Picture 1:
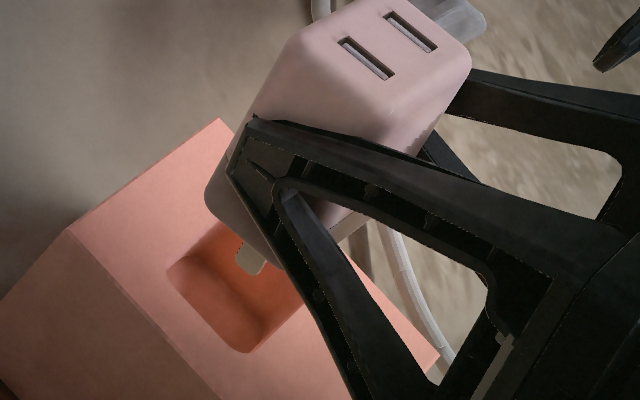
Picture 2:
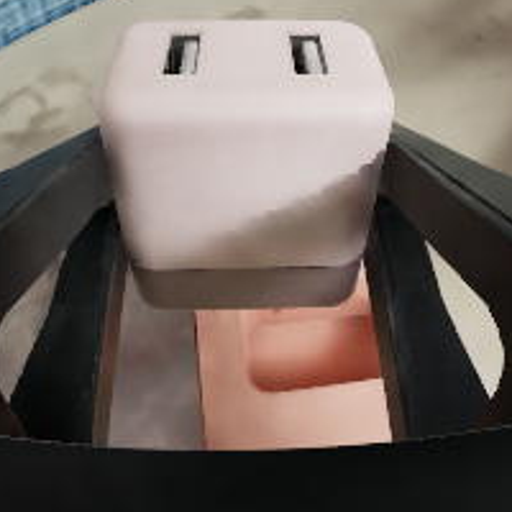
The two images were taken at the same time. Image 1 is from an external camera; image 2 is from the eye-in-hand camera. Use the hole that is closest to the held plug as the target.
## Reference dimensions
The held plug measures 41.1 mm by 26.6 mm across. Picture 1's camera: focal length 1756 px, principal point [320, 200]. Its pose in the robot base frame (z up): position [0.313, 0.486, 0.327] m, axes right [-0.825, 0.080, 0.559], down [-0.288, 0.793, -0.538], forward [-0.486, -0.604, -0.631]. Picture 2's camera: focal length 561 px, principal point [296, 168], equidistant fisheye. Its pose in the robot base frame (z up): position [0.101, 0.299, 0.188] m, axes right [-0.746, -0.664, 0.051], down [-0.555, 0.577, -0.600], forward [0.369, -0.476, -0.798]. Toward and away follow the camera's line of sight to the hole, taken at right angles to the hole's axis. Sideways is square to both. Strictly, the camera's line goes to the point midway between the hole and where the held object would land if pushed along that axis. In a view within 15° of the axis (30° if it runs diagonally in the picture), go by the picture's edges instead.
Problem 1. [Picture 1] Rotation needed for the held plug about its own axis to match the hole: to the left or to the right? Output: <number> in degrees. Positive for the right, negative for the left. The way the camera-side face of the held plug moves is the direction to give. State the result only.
+4
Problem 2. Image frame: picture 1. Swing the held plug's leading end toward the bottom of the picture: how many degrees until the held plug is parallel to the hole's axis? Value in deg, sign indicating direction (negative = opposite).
-12
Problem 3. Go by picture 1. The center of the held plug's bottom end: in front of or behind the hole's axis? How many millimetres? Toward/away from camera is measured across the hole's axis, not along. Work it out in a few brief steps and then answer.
Picture 1: leading end at [260, 258], hole at [248, 271]
Picture 2: leading end at [246, 306], hole at [327, 332]
Let g be the gap along the axis, d the offset away from picture 1's camera, and s the offset downward in picture 1
s ≈ -0.3 mm
In picture 1 it looks 3.8 mm out along the axis: 0.74 g + 0.67 d = 3.8
In picture 2 it looks -18.3 mm across the axis (right is positive): 0.9 d + 0.43 s = -18.3
Solving: g = 23.4 mm, d = -20.2 mm
Answer: 20.2 mm in front
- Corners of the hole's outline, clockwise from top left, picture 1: [155, 267], [252, 187], [334, 274], [243, 362]
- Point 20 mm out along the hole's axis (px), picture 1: [295, 225]
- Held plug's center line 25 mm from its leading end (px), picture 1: [309, 176]
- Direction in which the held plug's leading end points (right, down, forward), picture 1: [-0.42, 0.69, 0.58]
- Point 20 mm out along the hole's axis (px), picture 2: [335, 301]
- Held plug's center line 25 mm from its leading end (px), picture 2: [245, 228]
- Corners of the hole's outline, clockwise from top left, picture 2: [237, 290], [395, 273], [419, 371], [249, 395]
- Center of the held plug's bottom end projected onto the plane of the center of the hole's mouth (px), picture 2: [249, 341]
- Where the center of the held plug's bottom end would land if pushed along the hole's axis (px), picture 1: [203, 312]
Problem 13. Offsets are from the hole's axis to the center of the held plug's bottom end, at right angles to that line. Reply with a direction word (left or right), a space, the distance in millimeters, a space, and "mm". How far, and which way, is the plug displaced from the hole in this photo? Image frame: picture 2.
left 19.6 mm
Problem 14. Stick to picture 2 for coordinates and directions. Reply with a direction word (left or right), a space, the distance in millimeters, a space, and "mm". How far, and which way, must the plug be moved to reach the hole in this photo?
right 19.6 mm
